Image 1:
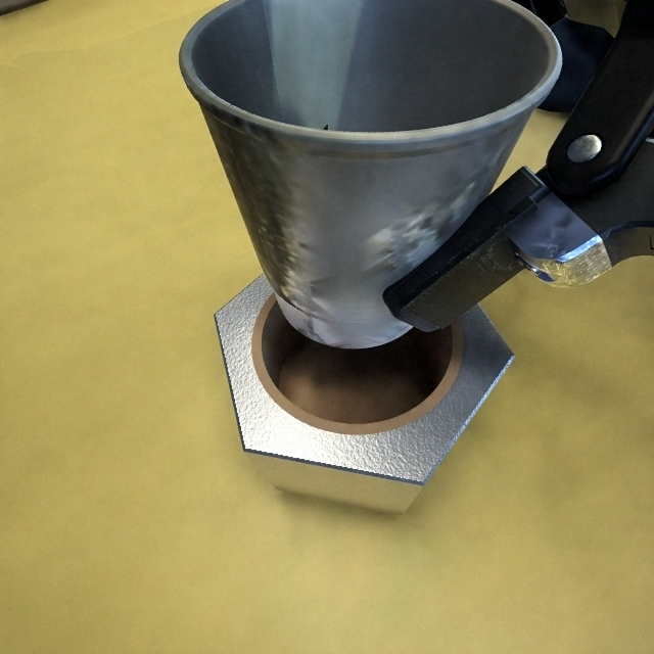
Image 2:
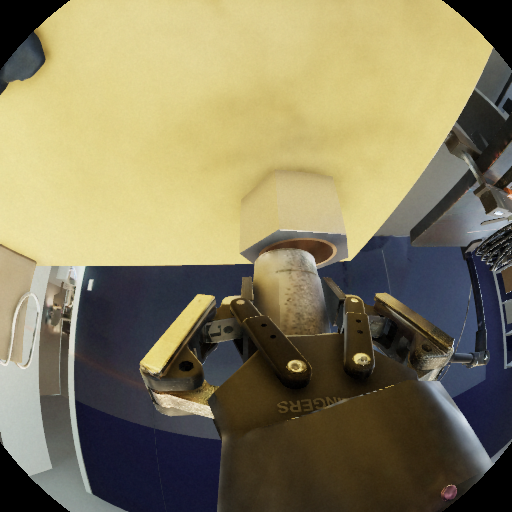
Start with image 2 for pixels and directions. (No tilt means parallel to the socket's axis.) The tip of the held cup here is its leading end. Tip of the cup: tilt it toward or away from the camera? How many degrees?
Toward, 3°
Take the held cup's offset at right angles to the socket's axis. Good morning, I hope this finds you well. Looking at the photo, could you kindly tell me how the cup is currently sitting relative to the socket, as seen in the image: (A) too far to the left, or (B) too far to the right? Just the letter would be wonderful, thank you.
A
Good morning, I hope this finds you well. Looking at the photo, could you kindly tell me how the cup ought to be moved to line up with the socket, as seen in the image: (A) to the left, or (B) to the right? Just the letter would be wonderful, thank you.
B
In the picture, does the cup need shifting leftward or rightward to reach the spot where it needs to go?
It needs shifting rightward.
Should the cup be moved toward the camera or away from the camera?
away from the camera
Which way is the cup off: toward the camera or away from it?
Toward the camera, 7 mm.
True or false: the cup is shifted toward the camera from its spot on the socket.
True
